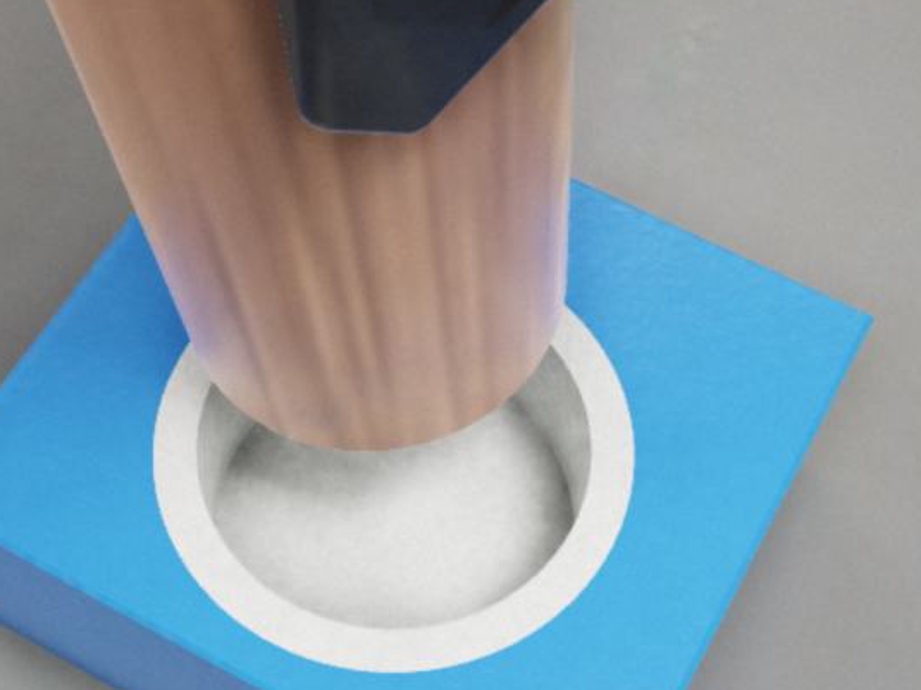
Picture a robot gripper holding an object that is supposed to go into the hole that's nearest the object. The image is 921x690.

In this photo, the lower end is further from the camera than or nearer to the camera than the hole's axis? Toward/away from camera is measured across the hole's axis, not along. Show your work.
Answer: Lower end at (374, 277), hole at (394, 442)
Gap along the axis ≈ 8.0 mm
Pushed straight in, it lands at (375, 313)
Its miss has a component of 129.2 px further from the camera
Scale that way ≈ 7.51 px/mm
Offset = 129.2 / 7.51 = 17.2 mm
Answer: further

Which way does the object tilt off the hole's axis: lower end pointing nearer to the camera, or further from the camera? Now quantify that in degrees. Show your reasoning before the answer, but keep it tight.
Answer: Lower end at (374, 277)
20 mm back along its center line: (356, 181)
If it were straight, that would be at (371, 174)
The difference has a component of 6.5 px nearer to the camera
At about 7.96 px/mm, that's 6.5 / 7.96 = 0.8 mm
Its upper end leans asin(0.8 / 20) = 2° that way, so its lower end points further from the camera
Answer: further, 2 deg

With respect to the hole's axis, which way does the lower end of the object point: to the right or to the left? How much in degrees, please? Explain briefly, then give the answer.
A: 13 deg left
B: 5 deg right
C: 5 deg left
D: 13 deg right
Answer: Lower end at (374, 277)
20 mm back along its center line: (356, 181)
If it were straight, that would be at (371, 174)
The difference has a component of 15.1 px to the left
At about 9.68 px/mm, that's 15.1 / 9.68 = 1.6 mm
Its upper end leans asin(1.6 / 20) = 5° that way, so its lower end points to the right
Answer: B

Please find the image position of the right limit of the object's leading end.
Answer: (566, 267)

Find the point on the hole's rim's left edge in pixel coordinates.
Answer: (196, 446)

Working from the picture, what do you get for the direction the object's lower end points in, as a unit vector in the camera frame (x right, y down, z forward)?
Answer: [0.05, 0.40, 0.92]

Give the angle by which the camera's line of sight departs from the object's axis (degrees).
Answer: 30 deg

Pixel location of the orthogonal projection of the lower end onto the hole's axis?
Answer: (394, 410)

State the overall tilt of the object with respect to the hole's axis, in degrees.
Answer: 5 deg
